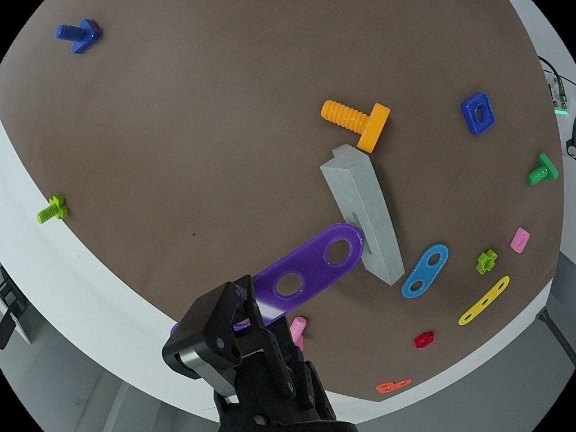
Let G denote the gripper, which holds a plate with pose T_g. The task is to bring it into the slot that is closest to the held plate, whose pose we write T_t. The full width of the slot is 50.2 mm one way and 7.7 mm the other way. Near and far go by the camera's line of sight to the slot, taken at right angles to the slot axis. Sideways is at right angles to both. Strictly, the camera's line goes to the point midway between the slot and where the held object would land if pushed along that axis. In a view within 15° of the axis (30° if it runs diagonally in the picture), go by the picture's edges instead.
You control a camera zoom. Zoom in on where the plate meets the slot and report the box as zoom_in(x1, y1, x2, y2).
zoom_in(220, 170, 380, 330)
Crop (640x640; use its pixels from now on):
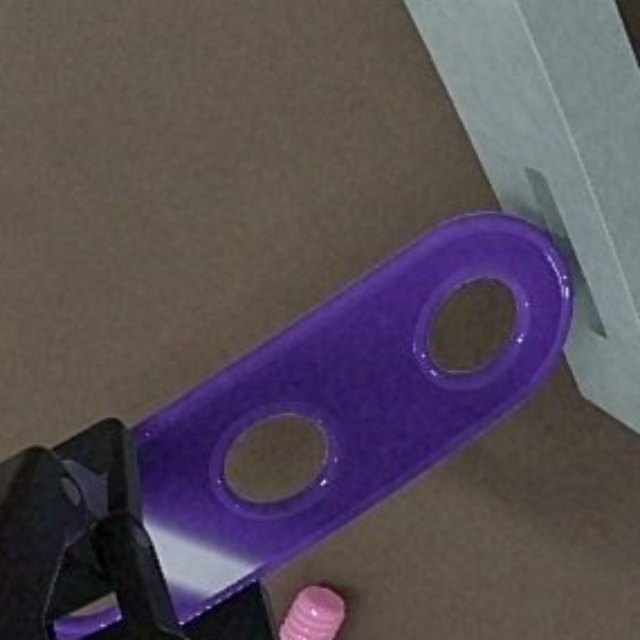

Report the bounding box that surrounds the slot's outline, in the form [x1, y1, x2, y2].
[521, 164, 609, 341]

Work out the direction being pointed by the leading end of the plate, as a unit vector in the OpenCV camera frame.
[0.84, -0.54, 0.10]

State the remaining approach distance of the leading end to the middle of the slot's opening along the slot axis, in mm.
1.0 mm

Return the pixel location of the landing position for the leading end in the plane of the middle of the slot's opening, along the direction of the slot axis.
(567, 257)

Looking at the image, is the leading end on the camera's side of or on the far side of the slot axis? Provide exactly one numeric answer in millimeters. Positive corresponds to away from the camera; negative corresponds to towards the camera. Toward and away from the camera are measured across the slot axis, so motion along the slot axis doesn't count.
0.4

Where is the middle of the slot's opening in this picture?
(568, 257)

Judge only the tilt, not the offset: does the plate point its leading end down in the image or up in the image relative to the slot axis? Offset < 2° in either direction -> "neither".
down

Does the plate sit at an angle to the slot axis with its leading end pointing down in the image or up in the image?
down

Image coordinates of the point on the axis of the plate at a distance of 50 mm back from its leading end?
(384, 387)

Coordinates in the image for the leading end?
(564, 260)

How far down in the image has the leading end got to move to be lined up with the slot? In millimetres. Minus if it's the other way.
0.2

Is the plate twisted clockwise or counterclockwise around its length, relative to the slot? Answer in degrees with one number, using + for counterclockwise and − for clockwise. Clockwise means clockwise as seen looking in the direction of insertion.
1

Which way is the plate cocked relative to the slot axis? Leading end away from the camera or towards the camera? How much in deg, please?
towards, 4°
